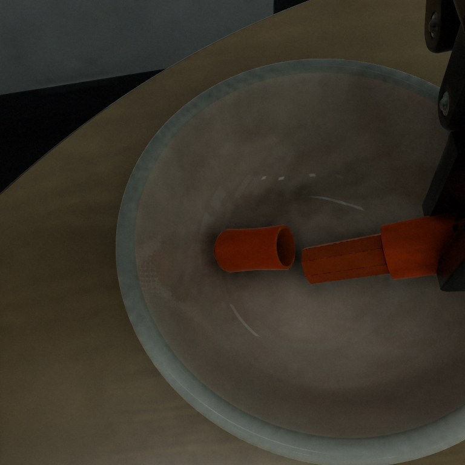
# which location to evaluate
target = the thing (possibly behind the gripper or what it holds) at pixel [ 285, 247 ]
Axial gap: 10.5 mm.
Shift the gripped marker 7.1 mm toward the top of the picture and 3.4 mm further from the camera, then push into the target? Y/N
No. Tilt the gripped marker's back end 7° toward the bottom of the picture and 4° nearer to the camera, pivoting on its leading end. Then make that move, and push it straight in.
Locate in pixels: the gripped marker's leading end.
[308, 265]
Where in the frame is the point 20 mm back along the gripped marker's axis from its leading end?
[365, 255]
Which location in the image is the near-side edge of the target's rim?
[276, 247]
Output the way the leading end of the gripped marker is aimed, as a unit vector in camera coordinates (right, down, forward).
[-0.83, 0.20, 0.51]
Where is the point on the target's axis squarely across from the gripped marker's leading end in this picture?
[311, 245]
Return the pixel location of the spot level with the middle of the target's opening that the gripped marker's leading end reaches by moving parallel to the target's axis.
[282, 265]
